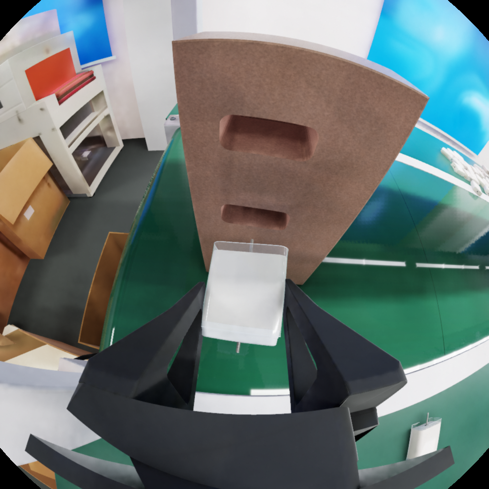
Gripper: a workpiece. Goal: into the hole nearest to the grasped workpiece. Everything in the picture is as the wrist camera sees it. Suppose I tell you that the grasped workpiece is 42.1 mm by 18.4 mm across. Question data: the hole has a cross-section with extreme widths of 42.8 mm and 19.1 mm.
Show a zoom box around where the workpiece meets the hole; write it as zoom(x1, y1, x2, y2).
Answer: zoom(140, 140, 410, 410)
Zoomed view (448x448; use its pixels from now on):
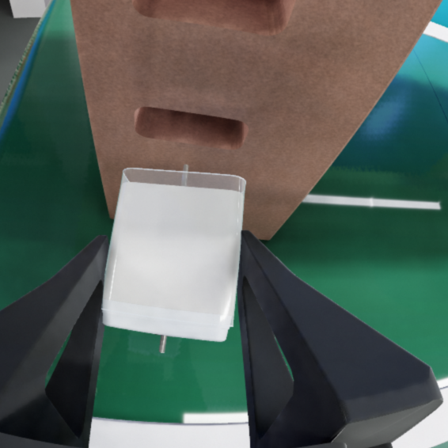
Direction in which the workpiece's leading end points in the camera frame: [0.13, -0.92, 0.37]
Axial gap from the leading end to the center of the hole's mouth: 16.0 mm
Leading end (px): (186, 165)
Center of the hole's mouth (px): (190, 129)
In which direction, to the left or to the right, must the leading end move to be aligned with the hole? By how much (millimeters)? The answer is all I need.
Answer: Left, 0.2 mm
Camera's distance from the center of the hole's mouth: 13.7 cm
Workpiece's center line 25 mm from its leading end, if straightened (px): (177, 230)
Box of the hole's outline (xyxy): [134, 107, 248, 149]
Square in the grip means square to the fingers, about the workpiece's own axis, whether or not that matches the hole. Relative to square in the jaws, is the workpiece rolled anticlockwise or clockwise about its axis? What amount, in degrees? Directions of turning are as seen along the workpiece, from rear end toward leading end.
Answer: Anticlockwise, 7°
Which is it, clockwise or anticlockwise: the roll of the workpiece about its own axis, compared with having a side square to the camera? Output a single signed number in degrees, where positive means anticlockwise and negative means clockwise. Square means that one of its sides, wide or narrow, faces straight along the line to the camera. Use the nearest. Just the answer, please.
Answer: 8
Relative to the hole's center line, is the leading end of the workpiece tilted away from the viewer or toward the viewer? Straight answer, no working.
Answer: Toward
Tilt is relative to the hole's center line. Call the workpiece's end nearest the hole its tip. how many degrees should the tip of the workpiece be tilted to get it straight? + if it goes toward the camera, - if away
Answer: -9°
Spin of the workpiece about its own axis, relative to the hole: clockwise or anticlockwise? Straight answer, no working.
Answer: Anticlockwise
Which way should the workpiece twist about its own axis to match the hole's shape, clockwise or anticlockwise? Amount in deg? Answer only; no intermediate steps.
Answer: Clockwise, 10°
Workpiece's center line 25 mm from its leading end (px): (177, 234)
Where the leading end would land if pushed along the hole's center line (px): (190, 129)
